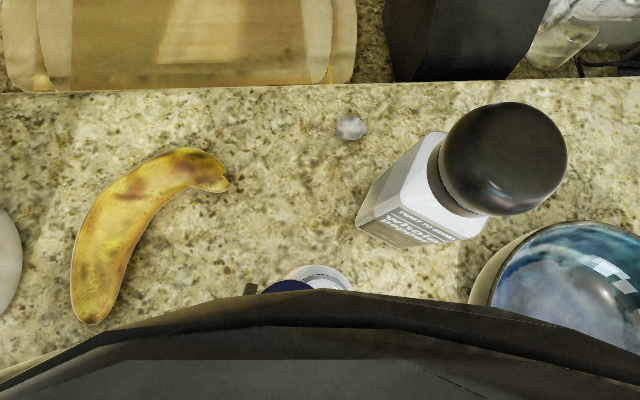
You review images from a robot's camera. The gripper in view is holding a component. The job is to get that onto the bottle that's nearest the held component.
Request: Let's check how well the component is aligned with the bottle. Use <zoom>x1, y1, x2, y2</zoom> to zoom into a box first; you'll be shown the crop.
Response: <zoom>160, 150, 400, 390</zoom>
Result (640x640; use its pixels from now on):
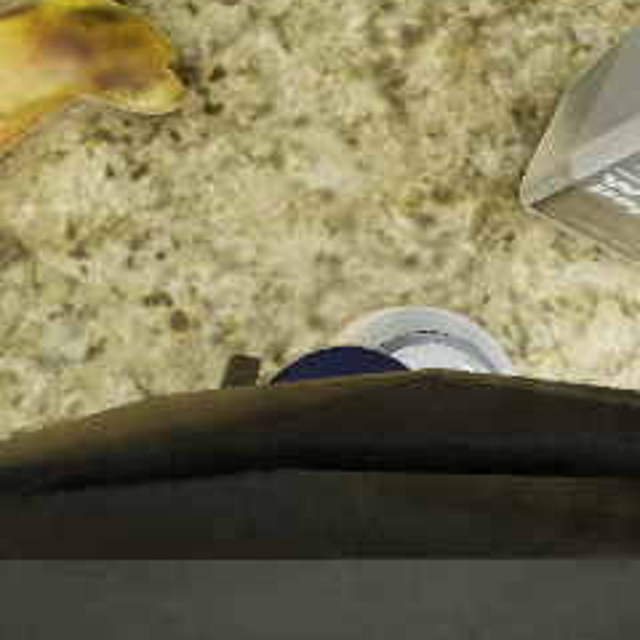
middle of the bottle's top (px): [431, 425]
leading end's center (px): [343, 447]
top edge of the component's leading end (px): [345, 343]
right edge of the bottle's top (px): [508, 424]
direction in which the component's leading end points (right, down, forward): [-0.15, 0.16, 0.98]
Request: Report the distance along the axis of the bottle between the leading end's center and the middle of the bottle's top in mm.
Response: Hard to tell from nearly end-on: probably 9 to 29 mm. A side view would settle it.
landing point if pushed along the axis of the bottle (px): [342, 435]
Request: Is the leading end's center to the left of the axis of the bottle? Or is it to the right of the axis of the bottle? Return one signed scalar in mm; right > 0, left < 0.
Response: -18.8
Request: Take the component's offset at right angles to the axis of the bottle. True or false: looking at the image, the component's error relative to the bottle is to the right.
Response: False
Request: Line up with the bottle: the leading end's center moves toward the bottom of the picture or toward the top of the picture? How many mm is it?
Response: 1.8 mm up
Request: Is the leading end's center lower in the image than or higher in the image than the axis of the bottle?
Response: lower
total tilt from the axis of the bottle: 3°
